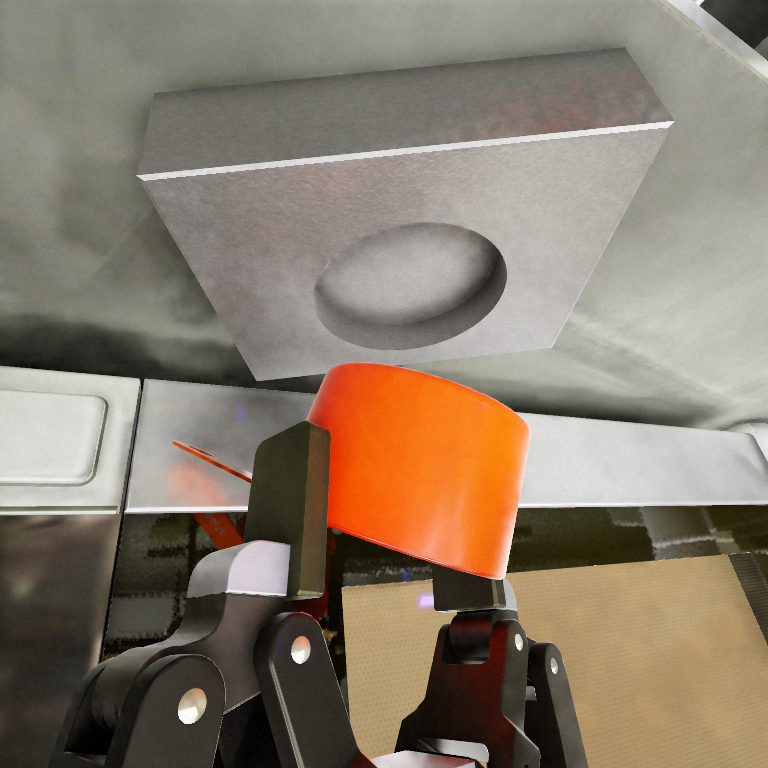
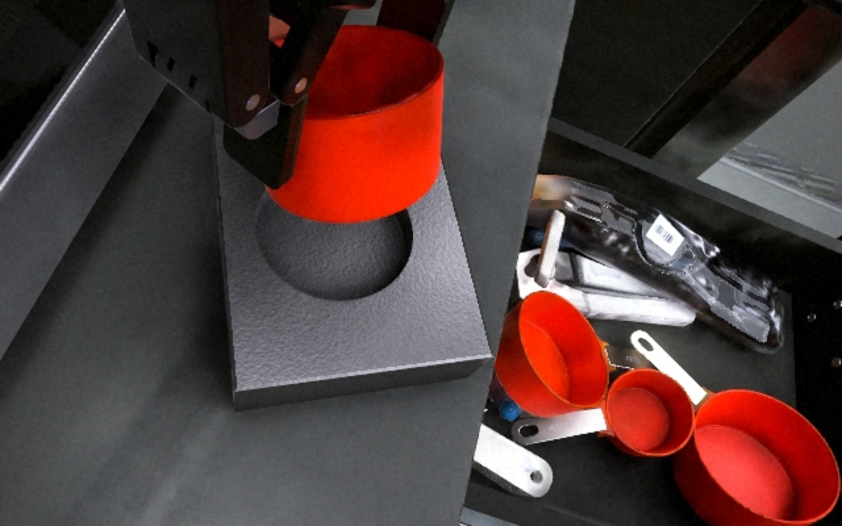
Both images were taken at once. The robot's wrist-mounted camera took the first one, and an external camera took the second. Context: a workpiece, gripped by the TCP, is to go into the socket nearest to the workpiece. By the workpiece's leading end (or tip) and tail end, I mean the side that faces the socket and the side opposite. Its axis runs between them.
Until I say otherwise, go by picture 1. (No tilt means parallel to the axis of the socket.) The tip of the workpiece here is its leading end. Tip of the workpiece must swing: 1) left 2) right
1
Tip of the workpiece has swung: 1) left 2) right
2
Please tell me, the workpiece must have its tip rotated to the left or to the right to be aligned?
To the left.
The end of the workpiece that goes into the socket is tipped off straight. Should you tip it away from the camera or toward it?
away
